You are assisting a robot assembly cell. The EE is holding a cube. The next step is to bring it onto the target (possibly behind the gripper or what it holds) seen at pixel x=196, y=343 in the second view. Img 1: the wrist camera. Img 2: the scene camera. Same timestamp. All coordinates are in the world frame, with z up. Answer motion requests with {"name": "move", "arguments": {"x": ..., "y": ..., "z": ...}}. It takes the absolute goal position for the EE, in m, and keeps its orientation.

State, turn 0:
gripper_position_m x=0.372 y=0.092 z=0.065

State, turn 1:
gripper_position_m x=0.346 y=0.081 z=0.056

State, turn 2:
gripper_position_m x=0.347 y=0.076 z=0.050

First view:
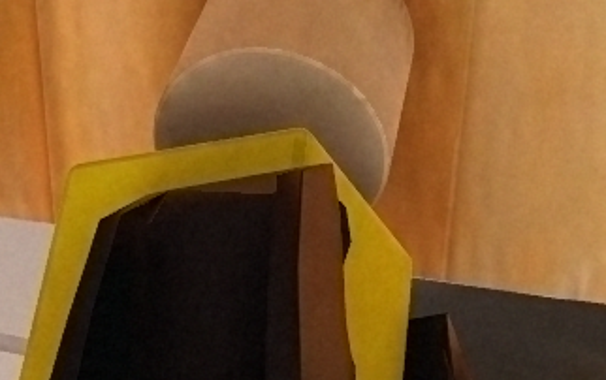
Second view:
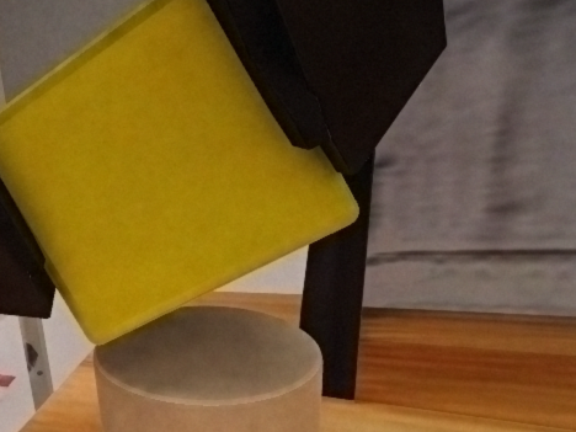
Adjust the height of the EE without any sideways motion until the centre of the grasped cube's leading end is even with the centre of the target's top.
{"name": "move", "arguments": {"x": 0.347, "y": 0.076, "z": 0.038}}
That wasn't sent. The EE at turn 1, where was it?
x=0.346 y=0.081 z=0.056
